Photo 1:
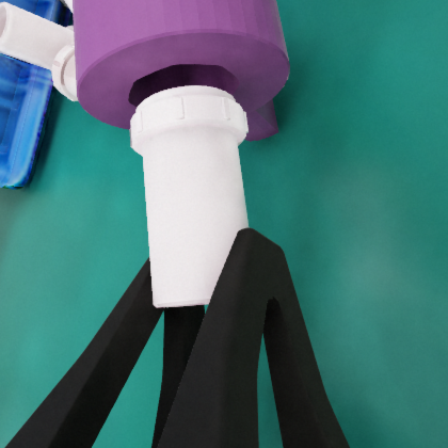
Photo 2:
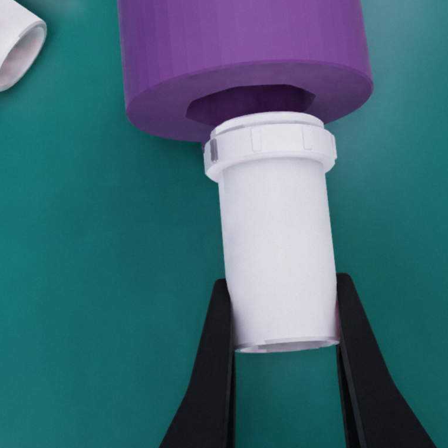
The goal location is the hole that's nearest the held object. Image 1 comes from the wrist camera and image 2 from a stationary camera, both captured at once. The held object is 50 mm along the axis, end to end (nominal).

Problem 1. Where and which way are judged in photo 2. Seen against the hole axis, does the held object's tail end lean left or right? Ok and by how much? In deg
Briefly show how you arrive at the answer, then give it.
Leading end at [266, 128]
50 mm back along its center line: [287, 344]
If it were straight, that would be at [292, 344]
The difference has a component of 5.2 px left
At about 4.55 px/mm, that's 5.2 / 4.55 = 1.1 mm
Its tail end leans asin(1.1 / 50) = 1° that way, so its leading end points right
Answer: left, 1 deg
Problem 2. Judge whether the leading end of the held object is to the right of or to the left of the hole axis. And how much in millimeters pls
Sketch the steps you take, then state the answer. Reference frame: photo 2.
Leading end at [266, 128], hole at [250, 106]
Gap along the axis ≈ 7.0 mm
Pushed straight in, it lands at [263, 99]
Its miss has a component of 14.1 px right
Scale that way ≈ 4.21 px/mm
Offset = 14.1 / 4.21 = 3.3 mm
Answer: right, 3.3 mm
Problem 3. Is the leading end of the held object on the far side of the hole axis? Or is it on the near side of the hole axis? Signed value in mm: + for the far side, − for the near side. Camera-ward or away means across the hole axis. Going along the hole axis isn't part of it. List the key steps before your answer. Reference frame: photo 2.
Photo 2: leading end at [266, 128], hole at [250, 106]
Photo 1: leading end at [185, 107], hole at [183, 92]
Let g be the gap along the axis, d the offset away from photo 2's camera, and s the offset to the right in photo 2
s ≈ 3.4 mm
In photo 2 it looks 5.5 mm out along the axis: 0.95 g + 0.3 d = 5.5
In photo 1 it looks 0.0 mm across the axis (right is positive): 0.65 d + 0.76 s = 0.0
Solving: g = 7.0 mm, d = -4.0 mm
Answer: -4.0
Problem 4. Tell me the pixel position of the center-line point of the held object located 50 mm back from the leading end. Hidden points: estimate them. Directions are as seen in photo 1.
[205, 301]
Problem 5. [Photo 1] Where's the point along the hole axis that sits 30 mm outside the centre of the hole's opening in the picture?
[196, 194]
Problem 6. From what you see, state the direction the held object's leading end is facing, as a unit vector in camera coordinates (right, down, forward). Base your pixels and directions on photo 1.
[-0.08, -0.95, 0.31]
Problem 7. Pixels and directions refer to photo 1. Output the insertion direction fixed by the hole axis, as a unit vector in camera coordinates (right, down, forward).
[-0.10, -0.94, 0.33]
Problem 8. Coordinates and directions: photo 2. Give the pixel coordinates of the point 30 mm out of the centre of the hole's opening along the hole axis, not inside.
[264, 229]
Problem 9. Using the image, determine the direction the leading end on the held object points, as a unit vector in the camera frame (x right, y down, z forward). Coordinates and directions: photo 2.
[-0.07, -0.95, 0.31]
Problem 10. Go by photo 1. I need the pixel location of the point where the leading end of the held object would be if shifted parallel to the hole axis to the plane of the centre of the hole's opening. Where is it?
[182, 83]
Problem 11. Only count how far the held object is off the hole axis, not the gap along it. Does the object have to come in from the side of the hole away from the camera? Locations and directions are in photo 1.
No
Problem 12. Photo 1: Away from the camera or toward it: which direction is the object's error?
Toward the camera.
